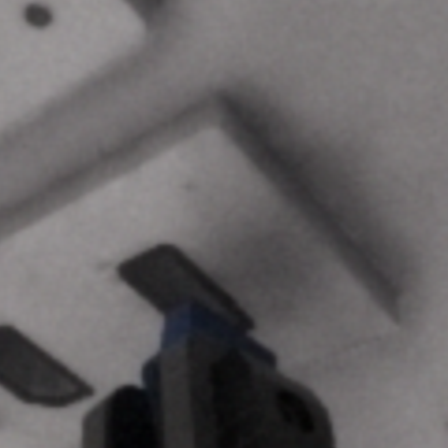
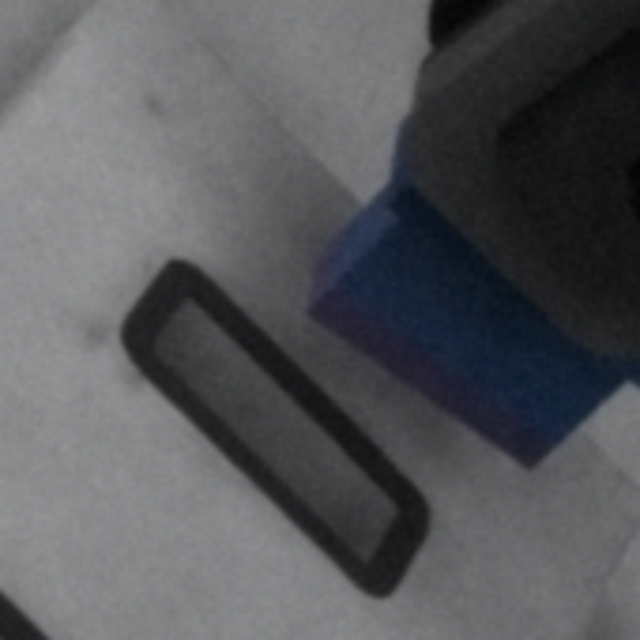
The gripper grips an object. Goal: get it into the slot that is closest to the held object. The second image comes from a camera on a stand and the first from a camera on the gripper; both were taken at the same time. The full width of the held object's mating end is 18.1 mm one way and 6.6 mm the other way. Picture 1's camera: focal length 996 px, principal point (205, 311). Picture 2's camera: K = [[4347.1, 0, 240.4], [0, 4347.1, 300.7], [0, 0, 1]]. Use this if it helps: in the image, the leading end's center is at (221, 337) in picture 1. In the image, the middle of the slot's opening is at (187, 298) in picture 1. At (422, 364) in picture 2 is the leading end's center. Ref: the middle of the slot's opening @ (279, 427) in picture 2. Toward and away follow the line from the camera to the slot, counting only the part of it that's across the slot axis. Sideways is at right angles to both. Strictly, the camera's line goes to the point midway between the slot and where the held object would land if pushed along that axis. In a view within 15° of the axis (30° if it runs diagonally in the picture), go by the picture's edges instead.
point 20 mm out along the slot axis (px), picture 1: (174, 398)
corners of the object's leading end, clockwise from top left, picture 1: (163, 318), (191, 295), (277, 355), (249, 376)
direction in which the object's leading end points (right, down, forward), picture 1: [0.06, -0.66, 0.75]
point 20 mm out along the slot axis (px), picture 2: (491, 262)
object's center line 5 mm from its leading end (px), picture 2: (472, 315)
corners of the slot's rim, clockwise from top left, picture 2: (191, 287), (406, 504), (368, 568), (148, 347)
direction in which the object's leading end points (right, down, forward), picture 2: [-0.60, 0.62, 0.51]
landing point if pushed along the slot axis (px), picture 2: (343, 425)
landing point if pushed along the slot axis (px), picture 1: (225, 300)

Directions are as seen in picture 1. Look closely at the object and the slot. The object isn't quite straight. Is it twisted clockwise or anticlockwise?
anticlockwise

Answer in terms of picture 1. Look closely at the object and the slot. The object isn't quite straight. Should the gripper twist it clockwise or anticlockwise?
clockwise

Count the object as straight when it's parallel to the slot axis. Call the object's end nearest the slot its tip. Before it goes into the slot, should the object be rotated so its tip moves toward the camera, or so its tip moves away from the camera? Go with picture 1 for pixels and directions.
It should be rotated so its tip moves toward the camera.

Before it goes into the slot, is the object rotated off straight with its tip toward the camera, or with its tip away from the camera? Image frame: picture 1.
It's rotated with its tip away from the camera.
